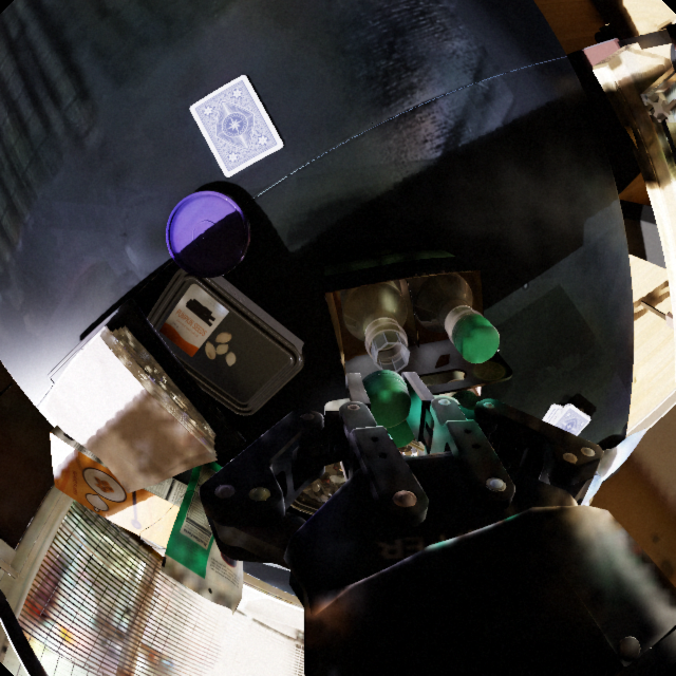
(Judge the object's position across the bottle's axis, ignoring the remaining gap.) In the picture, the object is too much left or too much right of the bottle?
Too much left

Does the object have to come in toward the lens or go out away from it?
in

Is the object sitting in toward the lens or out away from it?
out

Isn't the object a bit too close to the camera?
No
